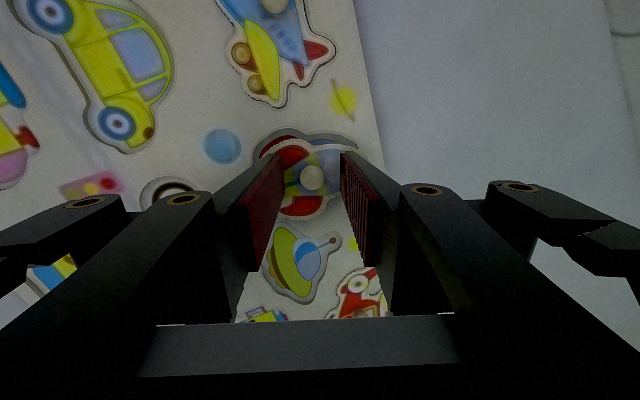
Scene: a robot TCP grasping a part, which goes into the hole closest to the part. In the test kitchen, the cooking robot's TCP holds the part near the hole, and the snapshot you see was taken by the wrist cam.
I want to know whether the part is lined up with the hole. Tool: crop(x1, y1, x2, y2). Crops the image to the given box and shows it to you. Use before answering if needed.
crop(200, 80, 420, 300)
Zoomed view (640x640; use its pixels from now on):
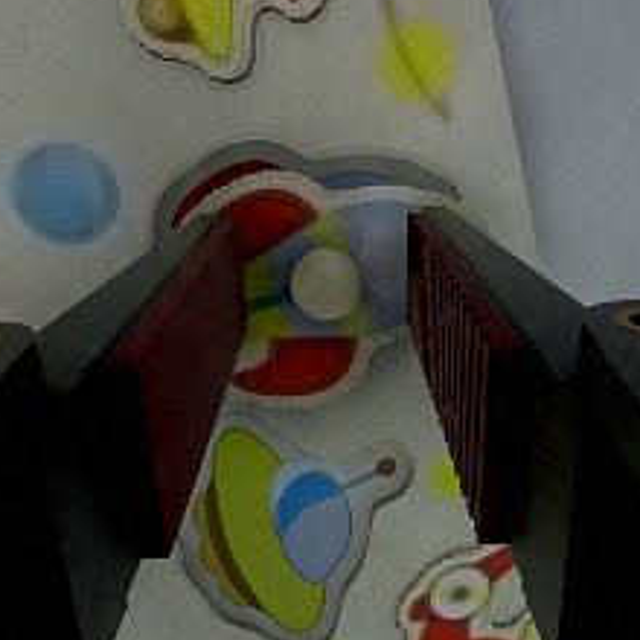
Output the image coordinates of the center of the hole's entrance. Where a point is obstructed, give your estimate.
(293, 253)
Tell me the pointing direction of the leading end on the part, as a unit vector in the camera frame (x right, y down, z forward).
[-0.02, -0.21, 0.98]
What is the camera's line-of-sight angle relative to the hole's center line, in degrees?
12°
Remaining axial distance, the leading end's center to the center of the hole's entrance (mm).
Unclear from nearly end-on: probably 2 to 17 mm. A side view would help.
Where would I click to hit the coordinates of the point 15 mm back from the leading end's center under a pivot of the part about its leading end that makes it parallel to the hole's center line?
(323, 303)
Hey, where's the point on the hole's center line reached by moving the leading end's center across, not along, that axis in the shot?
(296, 259)
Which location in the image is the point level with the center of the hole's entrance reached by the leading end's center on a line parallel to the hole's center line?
(307, 277)
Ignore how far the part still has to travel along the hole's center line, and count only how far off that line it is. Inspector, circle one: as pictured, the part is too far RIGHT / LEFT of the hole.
Right
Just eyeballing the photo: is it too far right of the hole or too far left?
It's too far right.
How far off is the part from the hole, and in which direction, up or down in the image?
5.2 mm down
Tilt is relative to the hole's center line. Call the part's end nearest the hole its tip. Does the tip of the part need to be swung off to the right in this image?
No.
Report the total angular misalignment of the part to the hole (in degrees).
11°
